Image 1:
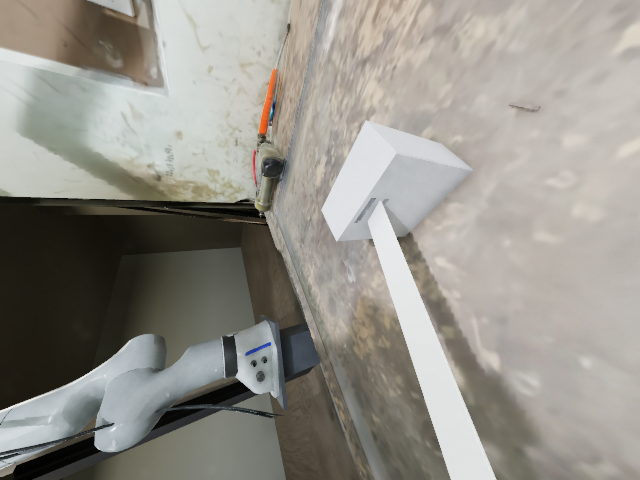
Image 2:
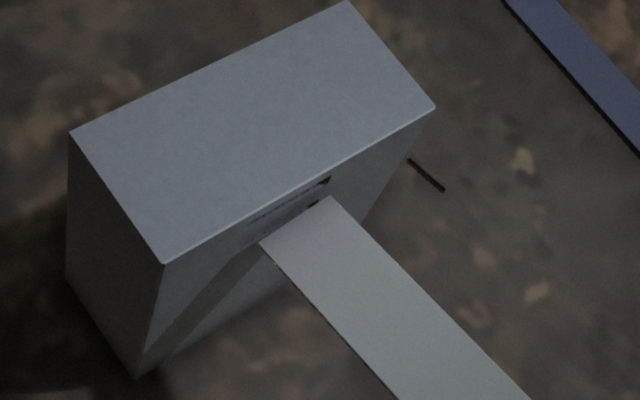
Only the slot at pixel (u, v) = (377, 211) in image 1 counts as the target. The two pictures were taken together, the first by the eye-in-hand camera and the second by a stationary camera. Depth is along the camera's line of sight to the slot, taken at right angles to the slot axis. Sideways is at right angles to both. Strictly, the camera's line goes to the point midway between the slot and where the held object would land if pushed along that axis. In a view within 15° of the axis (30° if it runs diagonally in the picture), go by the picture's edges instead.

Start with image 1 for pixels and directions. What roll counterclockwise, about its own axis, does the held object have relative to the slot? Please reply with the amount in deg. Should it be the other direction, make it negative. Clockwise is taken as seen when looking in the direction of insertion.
8
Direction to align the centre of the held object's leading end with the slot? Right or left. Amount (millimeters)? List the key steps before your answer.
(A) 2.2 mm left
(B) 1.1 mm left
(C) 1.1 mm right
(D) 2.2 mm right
Leading end at (373, 211), slot at (377, 211)
Gap along the axis ≈ 2.2 mm
Pushed straight in, it lands at (372, 209)
Its miss has a component of 3.2 px left
Scale that way ≈ 1.45 px/mm
Offset = 3.2 / 1.45 = 2.2 mm
So: D
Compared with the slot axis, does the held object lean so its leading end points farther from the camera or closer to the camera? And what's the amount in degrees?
farther, 12°
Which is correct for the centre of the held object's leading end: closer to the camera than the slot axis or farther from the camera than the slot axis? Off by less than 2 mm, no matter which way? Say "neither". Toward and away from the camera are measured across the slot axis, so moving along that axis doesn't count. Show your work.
Image 1: leading end at (373, 211), slot at (377, 211)
Image 2: leading end at (294, 219), slot at (277, 226)
Let g be the gap along the axis, d the offset away from image 1's camera, and s the offset to the right in image 1
s ≈ -2.2 mm
In image 1 it looks -1.1 mm out along the axis: 0.86 g + 0.51 d = -1.1
In image 2 it looks 4.0 mm across the axis (right is positive): -0.86 d + 0.51 s = 4.0
Solving: g = 2.3 mm, d = -6.0 mm
So: closer
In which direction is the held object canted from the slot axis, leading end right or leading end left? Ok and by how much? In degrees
right, 10°
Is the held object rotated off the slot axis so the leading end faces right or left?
right
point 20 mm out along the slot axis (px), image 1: (391, 232)
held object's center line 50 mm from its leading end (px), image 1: (397, 275)
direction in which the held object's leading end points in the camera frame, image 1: [-0.09, -0.78, 0.62]
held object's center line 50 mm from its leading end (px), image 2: (441, 374)
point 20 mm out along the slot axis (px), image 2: (328, 293)
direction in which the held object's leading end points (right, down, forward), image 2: [-0.62, -0.63, 0.47]
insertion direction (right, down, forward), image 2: [-0.59, -0.77, 0.24]
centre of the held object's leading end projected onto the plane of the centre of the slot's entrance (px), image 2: (288, 211)
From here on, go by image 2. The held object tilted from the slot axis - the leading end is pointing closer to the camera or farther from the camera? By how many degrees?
farther, 15°
